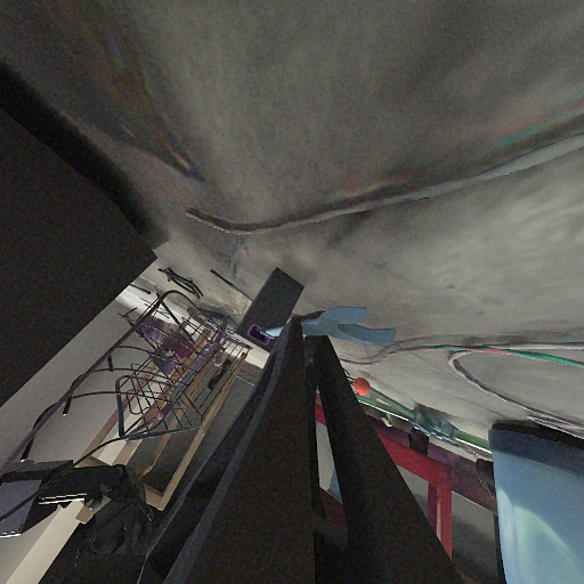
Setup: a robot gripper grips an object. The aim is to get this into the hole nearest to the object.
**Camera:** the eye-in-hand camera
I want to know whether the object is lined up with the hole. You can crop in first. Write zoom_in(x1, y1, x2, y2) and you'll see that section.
zoom_in(200, 290, 320, 410)
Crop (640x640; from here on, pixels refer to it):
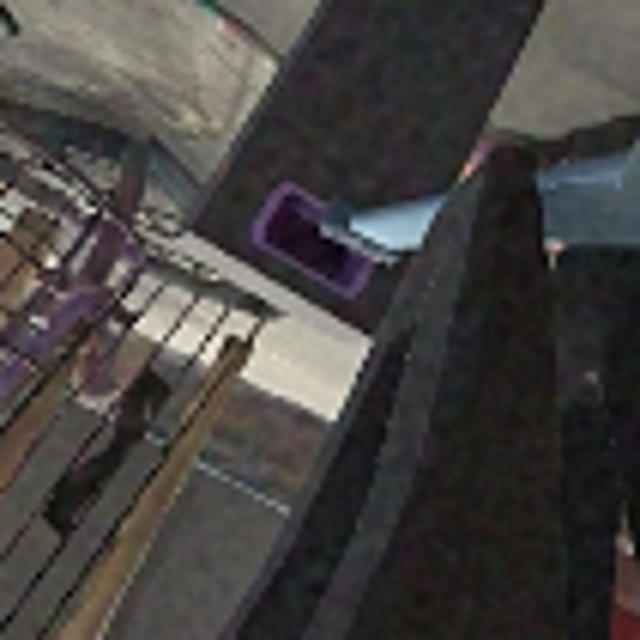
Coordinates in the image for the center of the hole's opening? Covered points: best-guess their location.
(318, 240)
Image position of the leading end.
(355, 231)
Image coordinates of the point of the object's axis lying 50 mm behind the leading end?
(449, 222)
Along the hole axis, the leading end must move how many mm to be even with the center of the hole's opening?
Unclear from this far: roughly 0 to 17 mm. A closer look would settle it.
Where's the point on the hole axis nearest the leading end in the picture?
(343, 232)
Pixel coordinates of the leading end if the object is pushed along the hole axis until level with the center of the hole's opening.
(329, 239)
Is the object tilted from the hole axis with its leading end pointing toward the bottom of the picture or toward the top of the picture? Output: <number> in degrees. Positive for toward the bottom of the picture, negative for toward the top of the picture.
-2
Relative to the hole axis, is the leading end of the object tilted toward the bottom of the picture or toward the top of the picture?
Up
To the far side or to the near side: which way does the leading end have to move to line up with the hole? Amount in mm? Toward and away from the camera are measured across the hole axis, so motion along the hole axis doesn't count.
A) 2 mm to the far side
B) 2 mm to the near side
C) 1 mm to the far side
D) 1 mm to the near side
B
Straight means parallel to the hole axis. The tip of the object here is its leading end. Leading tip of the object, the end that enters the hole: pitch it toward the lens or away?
Toward the lens
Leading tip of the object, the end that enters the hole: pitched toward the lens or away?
Away
